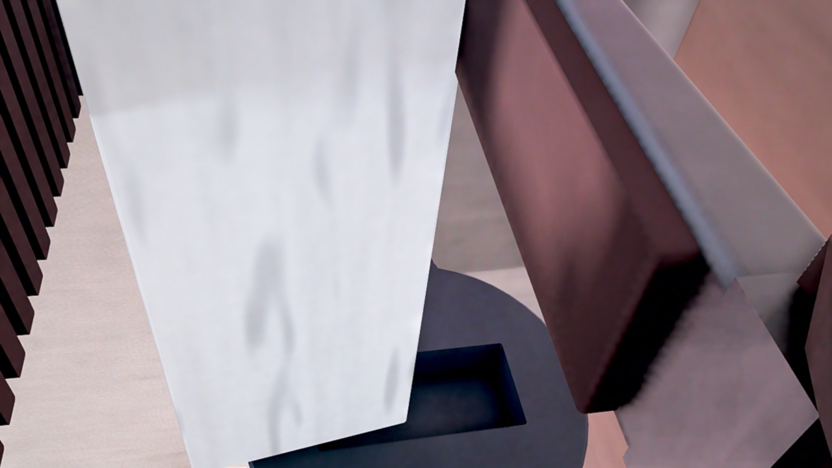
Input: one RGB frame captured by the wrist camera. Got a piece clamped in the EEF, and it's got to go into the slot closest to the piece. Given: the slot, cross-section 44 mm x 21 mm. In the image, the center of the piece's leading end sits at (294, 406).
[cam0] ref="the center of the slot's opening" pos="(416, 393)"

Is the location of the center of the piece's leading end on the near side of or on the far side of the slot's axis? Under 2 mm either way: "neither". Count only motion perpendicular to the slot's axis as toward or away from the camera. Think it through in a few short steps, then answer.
Leading end at (294, 406), slot at (416, 393)
Gap along the axis ≈ 0.7 mm
Pushed straight in, it lands at (294, 407)
Its miss has a component of 16.9 px to the near side
Scale that way ≈ 4.15 px/mm
Offset = 16.9 / 4.15 = 4.1 mm
Answer: Near side
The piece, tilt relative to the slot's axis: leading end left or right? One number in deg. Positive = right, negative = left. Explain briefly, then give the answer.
Leading end at (294, 406)
50 mm back along its center line: (283, 241)
If it were straight, that would be at (281, 241)
The difference has a component of 2.8 px right
At about 6.37 px/mm, that's 2.8 / 6.37 = 0.4 mm
Its rear end leans asin(0.4 / 50) = 0° that way
Answer: 0
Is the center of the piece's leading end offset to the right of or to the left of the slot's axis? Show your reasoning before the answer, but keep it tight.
Leading end at (294, 406), slot at (416, 393)
Gap along the axis ≈ 0.7 mm
Pushed straight in, it lands at (294, 407)
Its miss has a component of 121.5 px left
Scale that way ≈ 4.73 px/mm
Offset = 121.5 / 4.73 = 25.7 mm
Answer: Left
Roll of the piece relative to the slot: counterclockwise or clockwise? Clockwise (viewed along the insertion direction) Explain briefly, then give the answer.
Across its leading end, its midline runs from (187, 431) to (392, 382)
Matched to the slot, that would run from (186, 418) to (395, 394)
So it's rolled about 8° counterclockwise
Answer: Counterclockwise
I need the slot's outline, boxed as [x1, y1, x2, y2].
[309, 342, 527, 451]
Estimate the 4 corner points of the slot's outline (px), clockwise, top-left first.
(309, 363), (501, 342), (527, 424), (318, 451)
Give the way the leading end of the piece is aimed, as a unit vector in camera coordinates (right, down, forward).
[-0.09, 0.69, 0.72]
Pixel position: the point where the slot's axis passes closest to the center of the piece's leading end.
(416, 391)
